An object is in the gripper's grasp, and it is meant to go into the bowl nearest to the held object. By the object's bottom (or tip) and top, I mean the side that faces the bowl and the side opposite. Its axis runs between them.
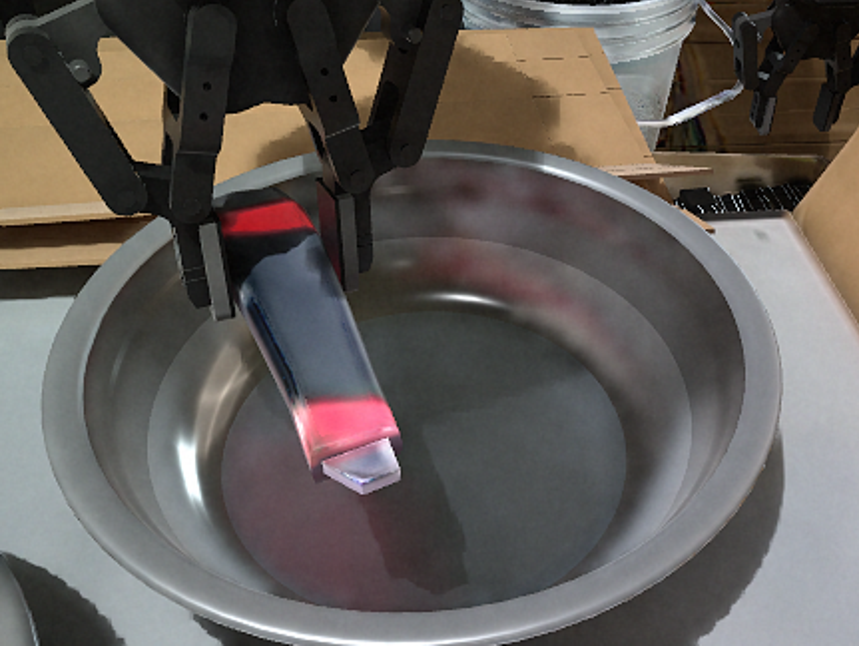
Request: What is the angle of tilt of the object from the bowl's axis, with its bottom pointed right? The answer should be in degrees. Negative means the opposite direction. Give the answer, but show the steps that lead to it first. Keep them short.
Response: Bottom at (303, 328)
10 mm back along its center line: (299, 306)
If it were straight, that would be at (299, 306)
The difference has a component of 0.3 px left
At about 3.02 px/mm, that's 0.3 / 3.02 = 0.1 mm
Its top leans asin(0.1 / 10) = 1° that way, so its bottom points right
Final answer: 1
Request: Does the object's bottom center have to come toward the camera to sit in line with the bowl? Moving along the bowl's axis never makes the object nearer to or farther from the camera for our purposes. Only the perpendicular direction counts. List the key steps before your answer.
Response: Bottom at (303, 328), bowl at (422, 316)
Gap along the axis ≈ 7.5 mm
Pushed straight in, it lands at (305, 344)
Its miss has a component of 16.0 px toward the camera
Scale that way ≈ 1.86 px/mm
Offset = 16.0 / 1.86 = 8.6 mm
Final answer: no
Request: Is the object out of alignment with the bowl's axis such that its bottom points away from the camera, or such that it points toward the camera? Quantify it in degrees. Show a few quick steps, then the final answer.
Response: If it were straight, the object would be seen about 49° from end-on
It's seen about 48° from end-on
Its top leans 49 - 48 = 1° toward the camera, so its bottom points away from the camera
Final answer: away, 1°
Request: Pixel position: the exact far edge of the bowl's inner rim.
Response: (395, 146)
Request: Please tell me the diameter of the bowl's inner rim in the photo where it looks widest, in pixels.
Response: 698 px
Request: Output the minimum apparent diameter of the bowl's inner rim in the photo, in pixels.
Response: 474 px
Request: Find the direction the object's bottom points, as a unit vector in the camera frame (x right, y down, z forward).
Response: [-0.02, 0.78, 0.63]
